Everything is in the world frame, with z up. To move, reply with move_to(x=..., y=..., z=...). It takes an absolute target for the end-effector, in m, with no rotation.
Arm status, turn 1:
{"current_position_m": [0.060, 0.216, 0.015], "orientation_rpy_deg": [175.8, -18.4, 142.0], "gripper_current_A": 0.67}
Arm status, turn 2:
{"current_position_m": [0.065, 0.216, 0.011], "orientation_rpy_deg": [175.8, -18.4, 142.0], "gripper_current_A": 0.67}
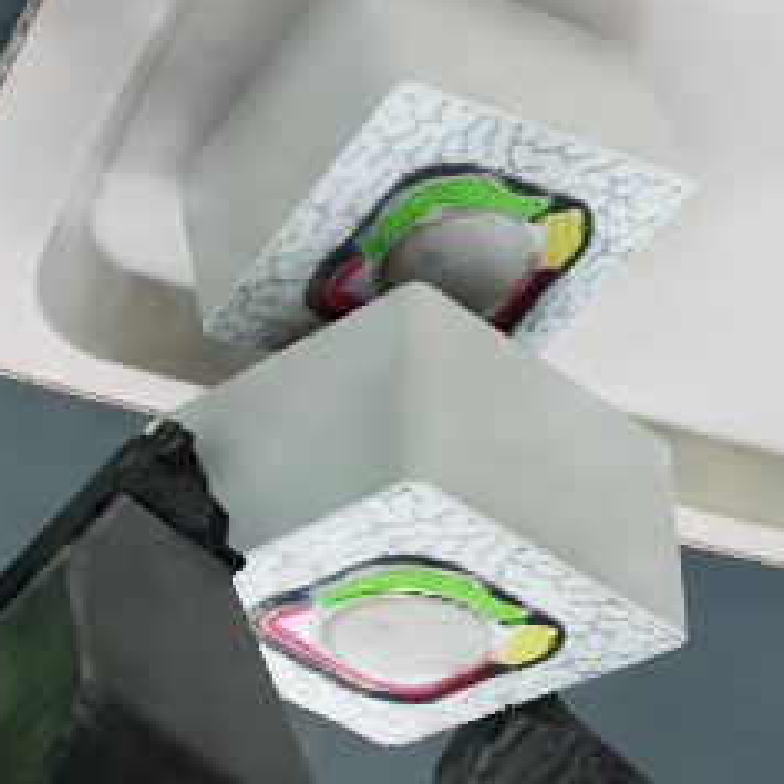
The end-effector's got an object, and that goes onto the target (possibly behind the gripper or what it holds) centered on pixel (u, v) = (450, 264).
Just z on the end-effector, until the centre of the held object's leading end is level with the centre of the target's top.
move_to(x=0.065, y=0.216, z=0.000)
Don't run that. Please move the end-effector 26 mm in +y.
move_to(x=0.065, y=0.242, z=0.011)
